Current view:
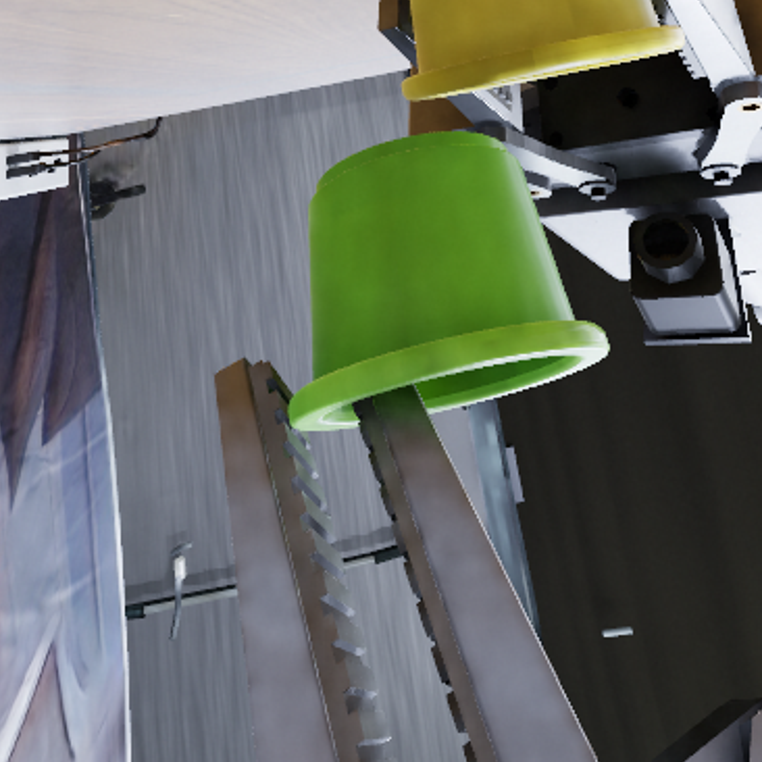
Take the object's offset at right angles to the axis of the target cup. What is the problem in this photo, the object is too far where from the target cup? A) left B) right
A
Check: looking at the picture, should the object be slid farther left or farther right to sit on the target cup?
Farther right
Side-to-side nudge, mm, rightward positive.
27.9 mm
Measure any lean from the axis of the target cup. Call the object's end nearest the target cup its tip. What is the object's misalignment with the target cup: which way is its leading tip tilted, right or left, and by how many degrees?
Left, 3 degrees
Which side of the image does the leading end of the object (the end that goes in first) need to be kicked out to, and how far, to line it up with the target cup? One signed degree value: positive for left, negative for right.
-3°
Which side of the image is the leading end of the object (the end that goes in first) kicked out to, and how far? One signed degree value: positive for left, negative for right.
3°
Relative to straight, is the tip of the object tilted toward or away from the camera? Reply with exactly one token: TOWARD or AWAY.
AWAY
